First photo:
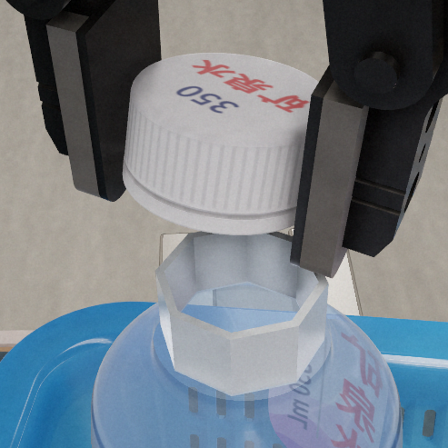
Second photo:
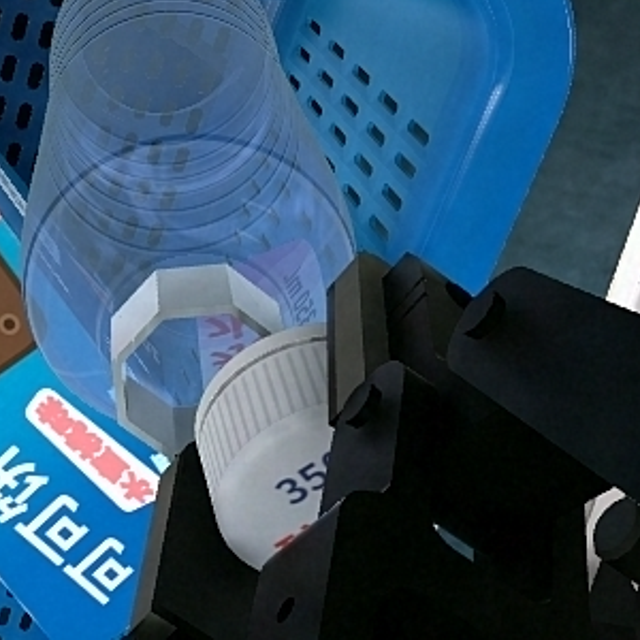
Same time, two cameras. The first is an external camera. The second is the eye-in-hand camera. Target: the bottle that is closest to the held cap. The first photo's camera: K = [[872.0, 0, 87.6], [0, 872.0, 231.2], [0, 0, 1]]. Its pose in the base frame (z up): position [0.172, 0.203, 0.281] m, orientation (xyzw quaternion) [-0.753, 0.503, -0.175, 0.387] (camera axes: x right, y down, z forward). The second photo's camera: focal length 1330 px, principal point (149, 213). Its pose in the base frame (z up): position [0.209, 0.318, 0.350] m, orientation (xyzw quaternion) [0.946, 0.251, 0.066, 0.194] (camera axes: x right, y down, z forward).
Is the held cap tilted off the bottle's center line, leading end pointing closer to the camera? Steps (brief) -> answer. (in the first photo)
Leading end at (220, 181)
10 mm back along its center line: (228, 128)
If it were straight, that would be at (218, 132)
The difference has a component of 4.7 px farther from the camera
At about 3.5 px/mm, that's 4.7 / 3.5 = 1.3 mm
Its back end leans asin(1.3 / 10) = 7° that way, so its leading end points closer to the camera
Answer: Yes

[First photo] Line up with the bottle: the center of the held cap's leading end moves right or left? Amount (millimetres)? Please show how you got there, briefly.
Leading end at (220, 181), bottle at (239, 276)
Gap along the axis ≈ 8.3 mm
Pushed straight on, it lands at (221, 219)
Its miss has a component of 16.2 px left
Scale that way ≈ 6.03 px/mm
Offset = 16.2 / 6.03 = 2.7 mm
Answer: 2.7 mm right

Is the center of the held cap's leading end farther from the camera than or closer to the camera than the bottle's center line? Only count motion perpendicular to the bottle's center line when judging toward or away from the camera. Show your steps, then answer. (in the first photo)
The first photo: leading end at (220, 181), bottle at (239, 276)
The second photo: leading end at (311, 413), bottle at (202, 385)
Let g be the gap along the axis, d the offset away from the first photo's camera, and s the offset to the right in the first photo
s ≈ -2.7 mm
In the first photo it looks 15.9 mm out along the axis: 0.72 g + 0.69 d + 0.01 s = 15.9
In the second photo it looks 14.5 mm across the axis (right is positive): 0.96 d - 0.29 s = 14.5
Solving: g = 8.4 mm, d = 14.3 mm
Answer: Farther

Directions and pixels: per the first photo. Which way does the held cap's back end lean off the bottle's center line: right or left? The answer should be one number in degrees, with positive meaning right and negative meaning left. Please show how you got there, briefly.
Leading end at (220, 181)
10 mm back along its center line: (228, 128)
If it were straight, that would be at (218, 132)
The difference has a component of 9.9 px right
At about 6.27 px/mm, that's 9.9 / 6.27 = 1.6 mm
Its back end leans asin(1.6 / 10) = 9° that way, so its leading end points left
Answer: +9
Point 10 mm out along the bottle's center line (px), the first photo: (238, 229)
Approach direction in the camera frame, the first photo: [0.13, 0.76, 0.64]
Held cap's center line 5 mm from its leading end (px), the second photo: (319, 438)
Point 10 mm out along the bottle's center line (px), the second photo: (207, 422)
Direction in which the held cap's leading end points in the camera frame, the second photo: [-0.13, -0.55, 0.82]
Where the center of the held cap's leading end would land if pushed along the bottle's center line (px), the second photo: (303, 383)
